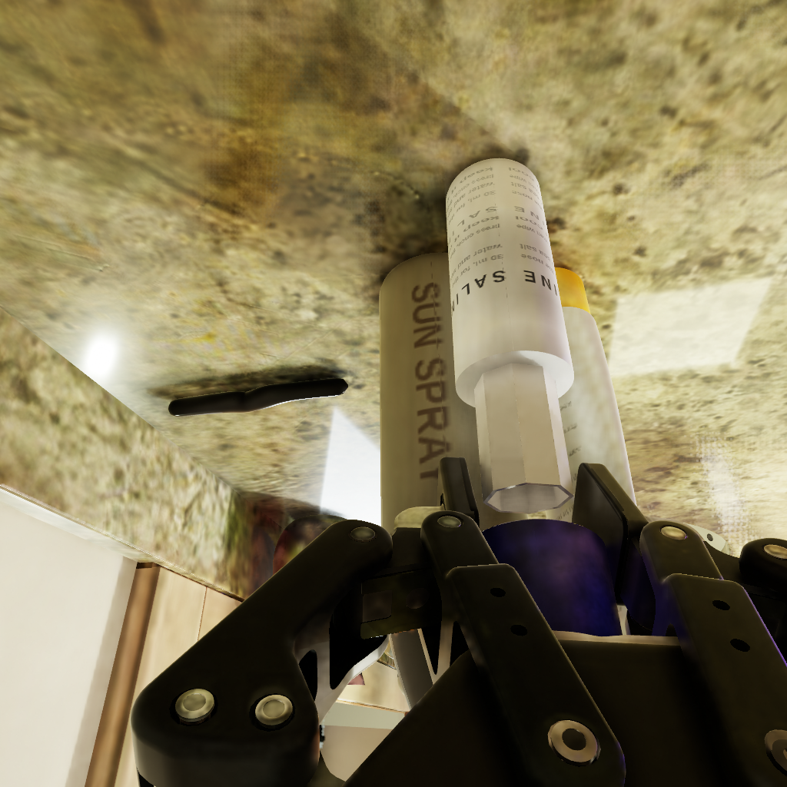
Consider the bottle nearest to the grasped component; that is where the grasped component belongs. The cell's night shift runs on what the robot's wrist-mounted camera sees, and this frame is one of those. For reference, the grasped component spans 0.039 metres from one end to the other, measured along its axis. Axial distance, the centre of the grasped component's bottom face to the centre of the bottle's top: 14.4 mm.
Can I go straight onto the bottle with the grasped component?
No. Swing the grasped component's back end 12 degrees further from the camera, pivoting on its leading end. Then slide it straight on.

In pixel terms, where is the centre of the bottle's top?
[527, 499]

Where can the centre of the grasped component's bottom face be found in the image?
[533, 553]

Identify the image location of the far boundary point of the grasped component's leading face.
[536, 583]

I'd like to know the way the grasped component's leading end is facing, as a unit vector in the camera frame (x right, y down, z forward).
[0.06, -0.73, 0.68]

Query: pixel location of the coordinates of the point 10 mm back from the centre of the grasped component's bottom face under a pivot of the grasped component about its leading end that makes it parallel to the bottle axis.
[538, 594]

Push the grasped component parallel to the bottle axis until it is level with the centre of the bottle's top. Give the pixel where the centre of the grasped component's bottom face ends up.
[526, 499]

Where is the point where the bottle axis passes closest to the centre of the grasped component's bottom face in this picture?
[533, 553]

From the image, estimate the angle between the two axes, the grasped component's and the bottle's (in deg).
12

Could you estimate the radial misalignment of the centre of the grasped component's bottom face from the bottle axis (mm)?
0.4
